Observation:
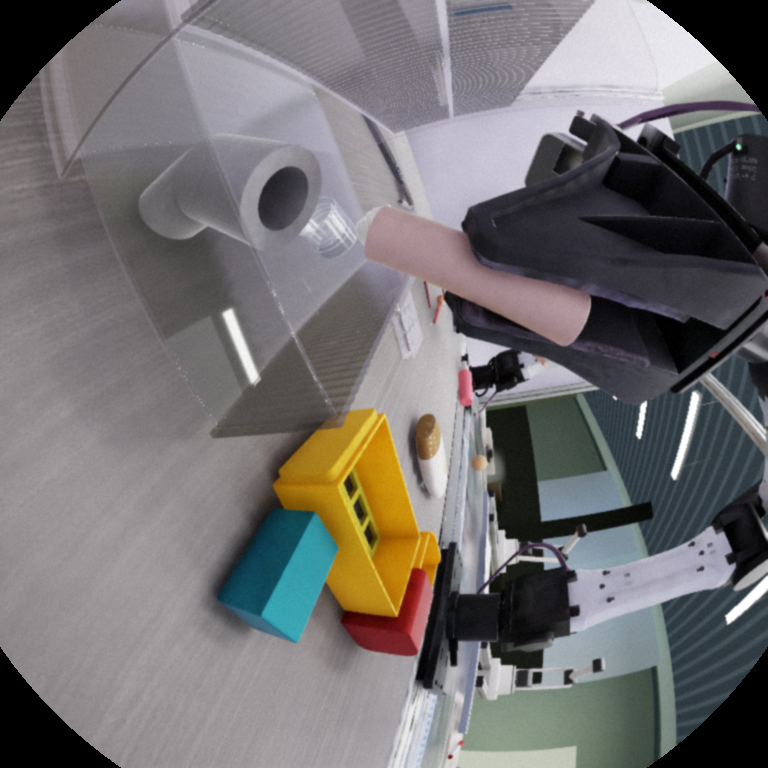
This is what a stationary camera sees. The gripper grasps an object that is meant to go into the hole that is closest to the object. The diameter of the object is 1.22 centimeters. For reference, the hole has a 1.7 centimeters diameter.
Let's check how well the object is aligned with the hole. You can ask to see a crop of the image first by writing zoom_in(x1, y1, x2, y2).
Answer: zoom_in(170, 20, 580, 430)
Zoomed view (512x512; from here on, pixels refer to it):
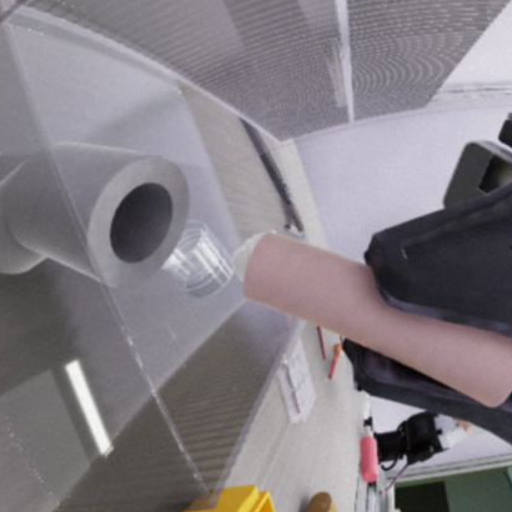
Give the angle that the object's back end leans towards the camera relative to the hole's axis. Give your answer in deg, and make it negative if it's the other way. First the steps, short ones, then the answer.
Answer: If it were straight, the object would be seen about 66° from end-on
It's seen about 72° from end-on
Its back end leans 72 - 66 = 6° farther from the camera, so its leading end points closer to the camera
Final answer: -6
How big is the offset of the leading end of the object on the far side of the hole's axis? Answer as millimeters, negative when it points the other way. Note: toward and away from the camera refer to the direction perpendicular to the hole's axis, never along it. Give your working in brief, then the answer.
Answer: Leading end at [259, 265], hole at [143, 223]
Gap along the axis ≈ 27.0 mm
Pushed straight in, it lands at [144, 221]
Its miss has a component of 0.1 px closer to the camera
Scale that way ≈ 3.31 px/mm
Offset = 0.1 / 3.31 = 0.0 mm
Final answer: 0.0
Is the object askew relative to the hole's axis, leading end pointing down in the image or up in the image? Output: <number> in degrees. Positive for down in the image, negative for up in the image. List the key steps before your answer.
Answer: Leading end at [259, 265]
30 mm back along its center line: [432, 335]
If it were straight, that would be at [426, 351]
The difference has a component of 17.0 px up in the image
At about 6.32 px/mm, that's 17.0 / 6.32 = 2.7 mm
Its back end leans asin(2.7 / 30) = 5° that way, so its leading end points down in the image
Final answer: 5
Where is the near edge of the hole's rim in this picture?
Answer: [114, 214]
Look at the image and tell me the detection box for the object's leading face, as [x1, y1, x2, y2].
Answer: [242, 231, 275, 299]
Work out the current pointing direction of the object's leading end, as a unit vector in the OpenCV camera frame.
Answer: [-0.90, -0.41, 0.12]
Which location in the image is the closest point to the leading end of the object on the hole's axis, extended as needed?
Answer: [258, 268]
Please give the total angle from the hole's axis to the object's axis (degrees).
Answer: 8°
